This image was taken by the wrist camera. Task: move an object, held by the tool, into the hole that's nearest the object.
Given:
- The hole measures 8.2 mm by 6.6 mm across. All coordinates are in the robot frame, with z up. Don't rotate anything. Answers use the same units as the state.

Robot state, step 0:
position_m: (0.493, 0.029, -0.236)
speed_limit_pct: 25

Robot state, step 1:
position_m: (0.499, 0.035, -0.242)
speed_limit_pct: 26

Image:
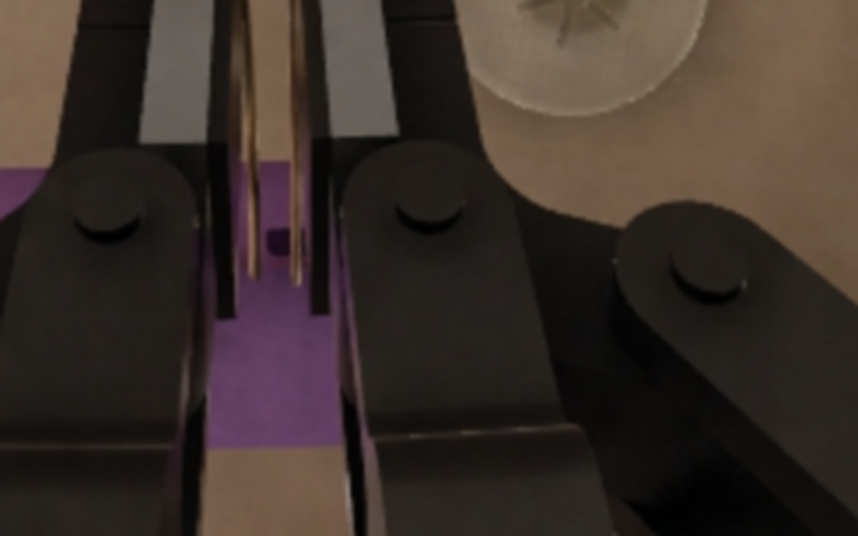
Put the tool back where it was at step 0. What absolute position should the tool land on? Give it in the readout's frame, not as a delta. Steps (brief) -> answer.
Now at (0.499, 0.035, -0.242)
Move by (-0.006, -0.006, 0.006)
x: 0.499 - 0.006 = 0.493
y: 0.035 - 0.006 = 0.029
z: -0.242 + 0.006 = -0.236
=> (0.493, 0.029, -0.236)
